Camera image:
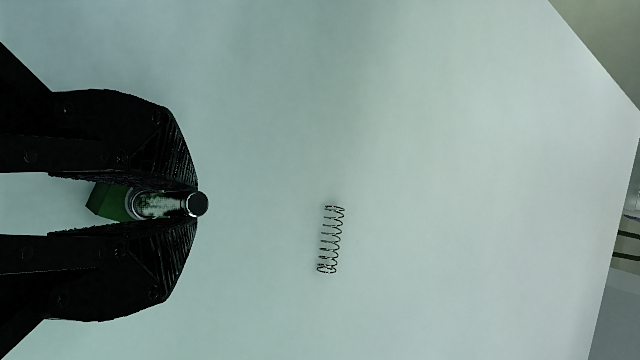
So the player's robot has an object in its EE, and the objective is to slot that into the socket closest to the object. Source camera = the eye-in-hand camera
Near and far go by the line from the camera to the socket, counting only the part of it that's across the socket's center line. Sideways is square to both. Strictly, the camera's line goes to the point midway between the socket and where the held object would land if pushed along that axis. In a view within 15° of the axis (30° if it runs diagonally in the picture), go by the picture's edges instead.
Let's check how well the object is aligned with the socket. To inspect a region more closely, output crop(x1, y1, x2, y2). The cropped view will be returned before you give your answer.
crop(90, 150, 200, 260)
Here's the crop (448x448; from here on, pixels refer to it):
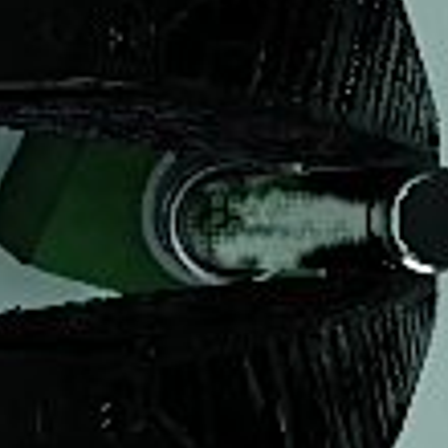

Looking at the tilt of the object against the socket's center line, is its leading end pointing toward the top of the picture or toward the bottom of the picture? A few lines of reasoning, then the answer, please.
Leading end at [224, 222]
50 mm back along its center line: [404, 220]
If it were straight, that would be at [386, 314]
The difference has a component of 90.8 px toward the top of the picture
At about 10.33 px/mm, that's 90.8 / 10.33 = 8.8 mm
Its tail end leans asin(8.8 / 50) = 10° that way, so its leading end points toward the bottom of the picture
So: Down

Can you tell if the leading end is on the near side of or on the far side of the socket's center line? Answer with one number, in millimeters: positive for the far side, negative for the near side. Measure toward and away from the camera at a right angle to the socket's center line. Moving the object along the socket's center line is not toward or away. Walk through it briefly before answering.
Leading end at [224, 222], socket at [230, 207]
Gap along the axis ≈ 7.8 mm
Pushed straight in, it lands at [204, 211]
Its miss has a component of 20.0 px to the near side
Scale that way ≈ 7.91 px/mm
Offset = 20.0 / 7.91 = 2.5 mm
So: -2.5

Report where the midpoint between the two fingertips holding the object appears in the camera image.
[400, 220]

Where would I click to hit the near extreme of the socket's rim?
[165, 171]

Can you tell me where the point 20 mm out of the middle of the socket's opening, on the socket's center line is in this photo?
[285, 237]

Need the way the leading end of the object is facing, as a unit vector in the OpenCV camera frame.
[-0.66, 0.05, 0.75]
